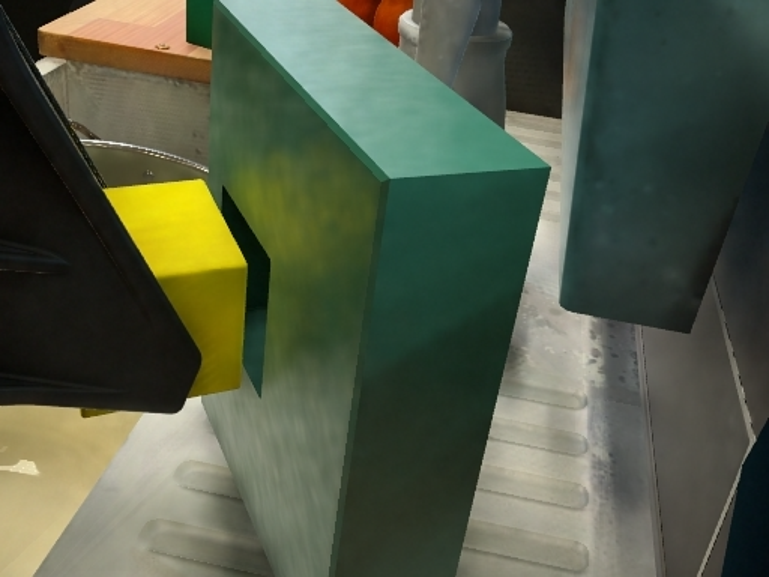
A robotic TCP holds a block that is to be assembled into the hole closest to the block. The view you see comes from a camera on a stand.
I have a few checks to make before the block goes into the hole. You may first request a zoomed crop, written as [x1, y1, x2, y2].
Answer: [0, 0, 460, 460]
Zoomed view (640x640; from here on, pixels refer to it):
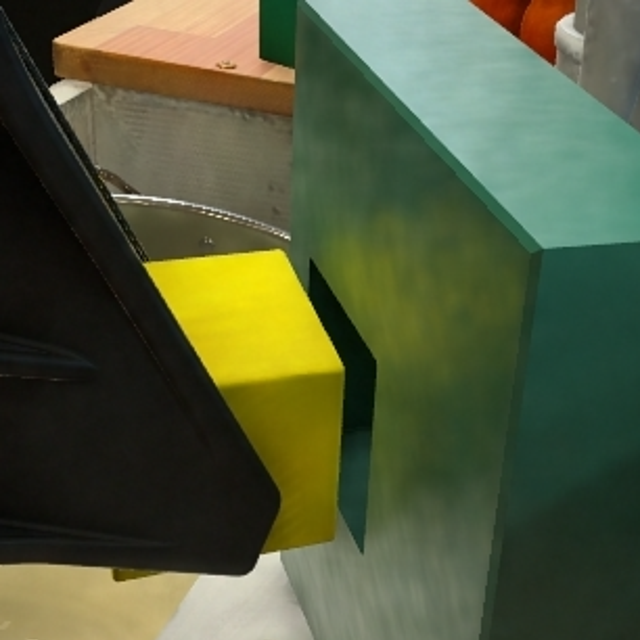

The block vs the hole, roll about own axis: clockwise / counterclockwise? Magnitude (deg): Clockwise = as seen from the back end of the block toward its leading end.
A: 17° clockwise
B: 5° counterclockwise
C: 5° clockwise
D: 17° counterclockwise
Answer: C

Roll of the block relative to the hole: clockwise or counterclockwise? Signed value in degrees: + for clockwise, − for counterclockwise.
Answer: 5

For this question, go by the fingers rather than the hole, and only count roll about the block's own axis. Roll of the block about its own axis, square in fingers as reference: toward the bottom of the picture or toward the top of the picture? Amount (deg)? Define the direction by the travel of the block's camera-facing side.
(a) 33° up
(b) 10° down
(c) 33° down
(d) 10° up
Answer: b

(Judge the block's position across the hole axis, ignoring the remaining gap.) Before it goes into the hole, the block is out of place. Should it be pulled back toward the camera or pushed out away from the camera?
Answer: Pulled back

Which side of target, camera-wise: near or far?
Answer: Far.
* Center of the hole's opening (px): (336, 403)
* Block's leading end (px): (309, 393)
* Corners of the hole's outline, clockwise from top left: (309, 255), (377, 362), (363, 557), (302, 436)
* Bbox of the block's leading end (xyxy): [279, 247, 346, 542]
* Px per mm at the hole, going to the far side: 2.0
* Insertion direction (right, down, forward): [0.91, -0.11, 0.41]
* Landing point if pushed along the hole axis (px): (328, 391)
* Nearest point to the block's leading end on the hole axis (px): (317, 405)
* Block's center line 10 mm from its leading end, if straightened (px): (236, 401)
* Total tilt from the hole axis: 2°
